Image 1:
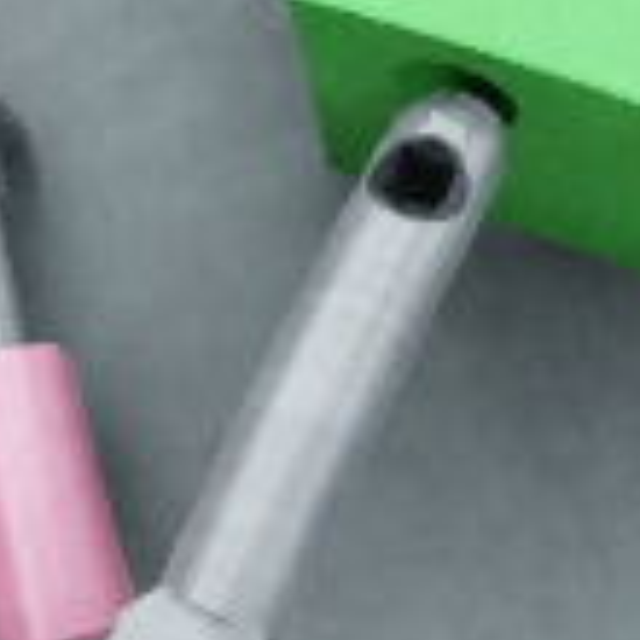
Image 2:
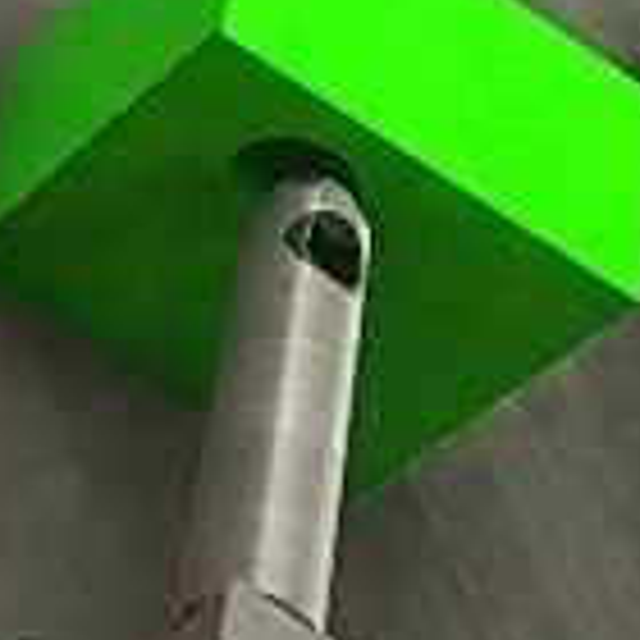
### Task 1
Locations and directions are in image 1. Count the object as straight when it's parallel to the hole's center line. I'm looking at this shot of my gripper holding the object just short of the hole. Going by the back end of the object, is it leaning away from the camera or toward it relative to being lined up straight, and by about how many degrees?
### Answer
Toward the camera, 8°
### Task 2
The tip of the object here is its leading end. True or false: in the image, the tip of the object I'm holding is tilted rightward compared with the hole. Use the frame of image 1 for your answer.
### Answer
True
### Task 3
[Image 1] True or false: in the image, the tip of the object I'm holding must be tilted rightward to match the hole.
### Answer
False
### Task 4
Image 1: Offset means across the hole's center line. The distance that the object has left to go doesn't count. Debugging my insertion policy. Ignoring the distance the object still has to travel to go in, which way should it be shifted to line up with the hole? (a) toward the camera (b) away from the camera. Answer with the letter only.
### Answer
b
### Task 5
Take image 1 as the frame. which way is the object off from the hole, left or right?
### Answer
right
